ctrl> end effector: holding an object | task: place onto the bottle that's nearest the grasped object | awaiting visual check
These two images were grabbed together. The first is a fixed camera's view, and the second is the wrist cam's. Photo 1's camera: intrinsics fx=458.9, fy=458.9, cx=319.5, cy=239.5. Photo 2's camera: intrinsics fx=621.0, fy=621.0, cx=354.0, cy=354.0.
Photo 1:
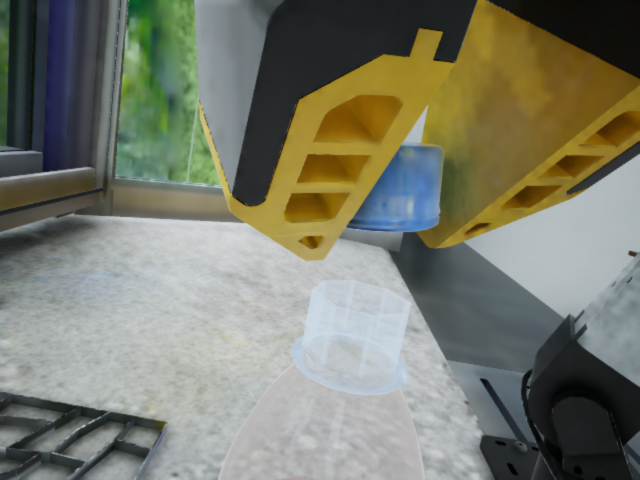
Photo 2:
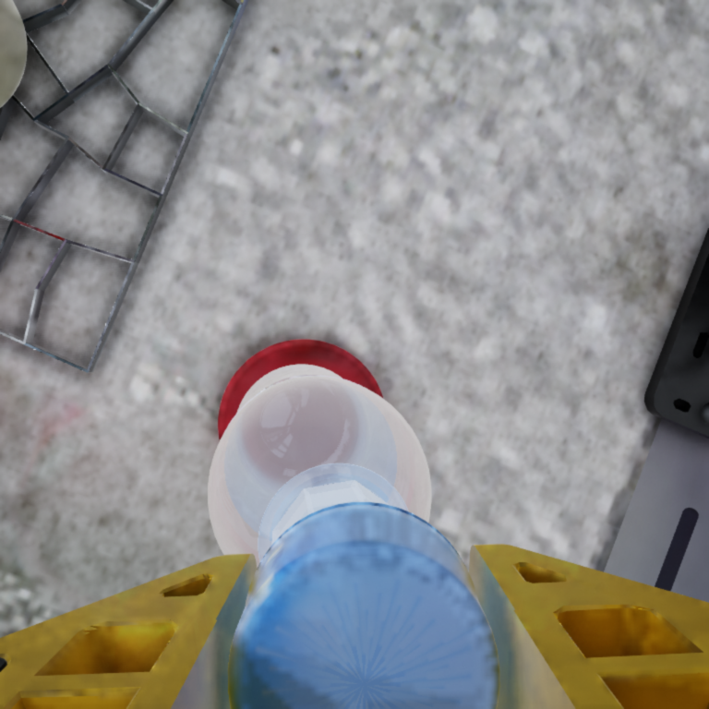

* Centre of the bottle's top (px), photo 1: [362, 296]
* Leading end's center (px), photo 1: [373, 217]
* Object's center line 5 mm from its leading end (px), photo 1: [375, 198]
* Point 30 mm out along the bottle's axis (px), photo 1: [385, 183]
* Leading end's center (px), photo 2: [361, 614]
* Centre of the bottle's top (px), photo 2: [346, 574]
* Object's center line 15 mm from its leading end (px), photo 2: [363, 666]
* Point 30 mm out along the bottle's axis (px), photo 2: [373, 659]
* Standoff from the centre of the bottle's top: 0.0208 m
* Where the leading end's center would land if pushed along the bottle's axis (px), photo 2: [345, 563]
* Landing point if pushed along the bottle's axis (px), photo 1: [358, 294]
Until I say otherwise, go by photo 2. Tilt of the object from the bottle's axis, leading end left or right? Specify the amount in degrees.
Right, 7 degrees
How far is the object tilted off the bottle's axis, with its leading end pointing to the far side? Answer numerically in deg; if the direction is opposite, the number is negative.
3
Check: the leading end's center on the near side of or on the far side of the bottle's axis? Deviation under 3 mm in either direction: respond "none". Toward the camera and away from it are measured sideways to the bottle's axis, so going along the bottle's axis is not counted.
none
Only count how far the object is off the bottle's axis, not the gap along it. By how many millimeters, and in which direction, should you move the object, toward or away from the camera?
1.8 mm away from the camera
